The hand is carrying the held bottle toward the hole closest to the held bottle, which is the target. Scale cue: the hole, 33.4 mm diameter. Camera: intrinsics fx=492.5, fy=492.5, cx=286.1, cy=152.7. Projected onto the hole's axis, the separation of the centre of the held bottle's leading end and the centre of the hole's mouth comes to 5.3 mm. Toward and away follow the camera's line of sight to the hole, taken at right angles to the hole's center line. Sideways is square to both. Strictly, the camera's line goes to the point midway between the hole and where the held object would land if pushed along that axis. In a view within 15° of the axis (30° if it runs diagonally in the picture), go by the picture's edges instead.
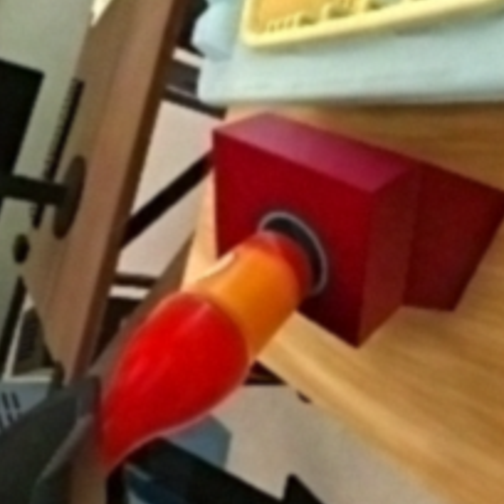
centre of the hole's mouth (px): x=289, y=255
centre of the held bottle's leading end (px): x=278, y=264
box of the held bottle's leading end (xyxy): [246, 229, 313, 298]
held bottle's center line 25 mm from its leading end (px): x=246, y=296
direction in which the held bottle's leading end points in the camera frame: [0.45, -0.27, 0.85]
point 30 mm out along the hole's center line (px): x=235, y=289
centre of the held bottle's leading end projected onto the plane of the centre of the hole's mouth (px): x=287, y=258
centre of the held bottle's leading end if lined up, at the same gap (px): x=281, y=260
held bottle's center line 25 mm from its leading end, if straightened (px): x=232, y=294
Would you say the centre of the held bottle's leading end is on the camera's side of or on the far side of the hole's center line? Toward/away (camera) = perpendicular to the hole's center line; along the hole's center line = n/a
far side
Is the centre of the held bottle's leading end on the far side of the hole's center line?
yes
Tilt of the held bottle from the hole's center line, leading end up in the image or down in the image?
up
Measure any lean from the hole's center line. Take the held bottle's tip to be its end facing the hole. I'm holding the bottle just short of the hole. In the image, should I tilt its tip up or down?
Down
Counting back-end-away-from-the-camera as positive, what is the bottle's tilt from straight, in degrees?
-13.6 degrees
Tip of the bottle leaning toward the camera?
No
